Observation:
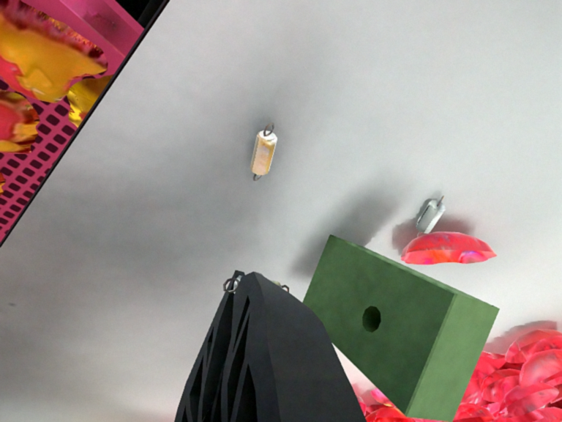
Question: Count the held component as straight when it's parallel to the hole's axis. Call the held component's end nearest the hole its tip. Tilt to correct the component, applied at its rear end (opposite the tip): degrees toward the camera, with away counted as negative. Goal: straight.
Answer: -5°

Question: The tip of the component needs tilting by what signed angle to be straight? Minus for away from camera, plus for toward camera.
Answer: +5°

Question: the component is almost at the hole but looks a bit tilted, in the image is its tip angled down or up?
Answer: its tip is angled up.

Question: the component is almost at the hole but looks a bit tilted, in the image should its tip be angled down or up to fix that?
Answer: its tip should be angled down.

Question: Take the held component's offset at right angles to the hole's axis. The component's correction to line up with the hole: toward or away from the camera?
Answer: Toward

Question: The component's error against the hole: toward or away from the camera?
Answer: Away

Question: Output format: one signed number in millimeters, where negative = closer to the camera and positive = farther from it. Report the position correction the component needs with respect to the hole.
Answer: -11

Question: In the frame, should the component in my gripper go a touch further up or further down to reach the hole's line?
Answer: down
